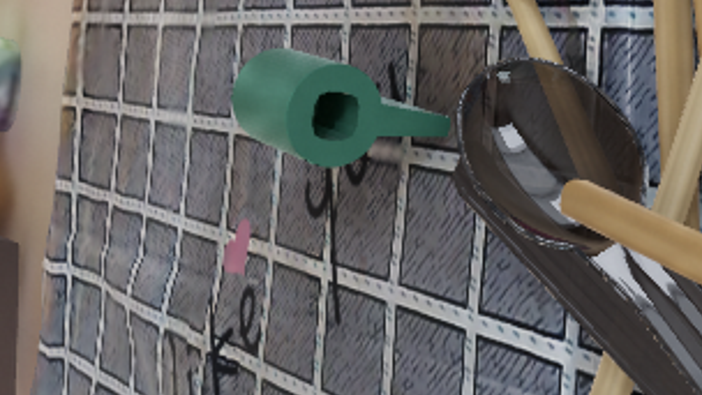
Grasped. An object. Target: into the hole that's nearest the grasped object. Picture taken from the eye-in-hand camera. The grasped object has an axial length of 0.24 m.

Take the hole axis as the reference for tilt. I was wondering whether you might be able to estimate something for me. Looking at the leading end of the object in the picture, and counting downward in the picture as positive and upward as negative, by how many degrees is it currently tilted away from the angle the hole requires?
-3.9°

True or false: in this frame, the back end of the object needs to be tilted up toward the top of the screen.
True

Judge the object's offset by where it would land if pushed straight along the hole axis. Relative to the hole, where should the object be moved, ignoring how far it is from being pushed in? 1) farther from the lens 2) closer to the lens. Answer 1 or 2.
1
